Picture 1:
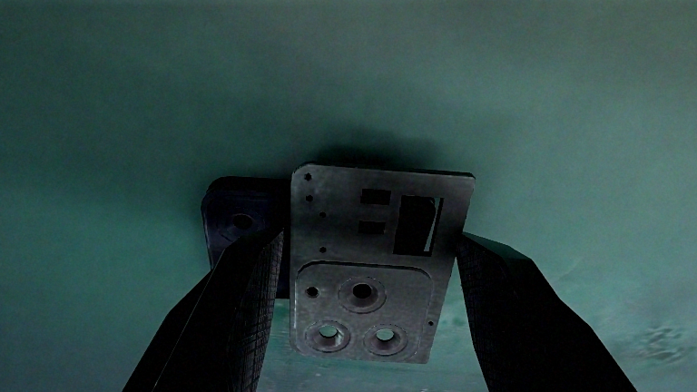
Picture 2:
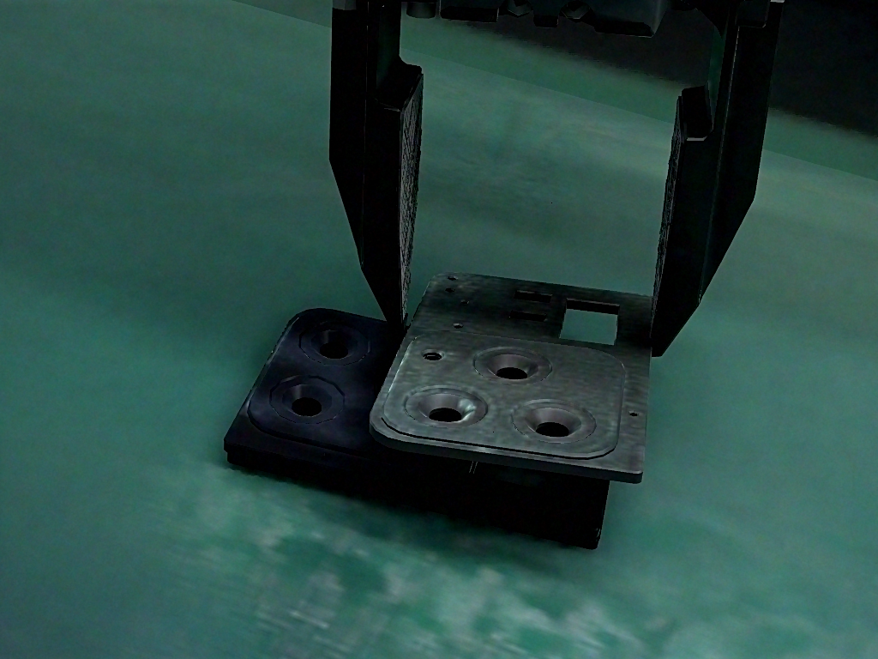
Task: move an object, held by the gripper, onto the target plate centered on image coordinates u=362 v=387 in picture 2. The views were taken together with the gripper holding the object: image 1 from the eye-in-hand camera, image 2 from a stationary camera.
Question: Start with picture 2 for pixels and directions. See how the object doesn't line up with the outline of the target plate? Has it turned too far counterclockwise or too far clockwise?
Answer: counterclockwise
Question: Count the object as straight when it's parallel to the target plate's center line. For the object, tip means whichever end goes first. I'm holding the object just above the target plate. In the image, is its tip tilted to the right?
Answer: Yes
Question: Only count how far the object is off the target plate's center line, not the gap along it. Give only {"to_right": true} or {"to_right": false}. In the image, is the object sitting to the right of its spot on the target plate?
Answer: {"to_right": true}
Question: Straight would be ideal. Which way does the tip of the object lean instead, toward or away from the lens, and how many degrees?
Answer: Toward the lens, 9°
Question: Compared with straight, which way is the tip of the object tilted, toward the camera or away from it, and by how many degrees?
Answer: Toward the camera, 9°
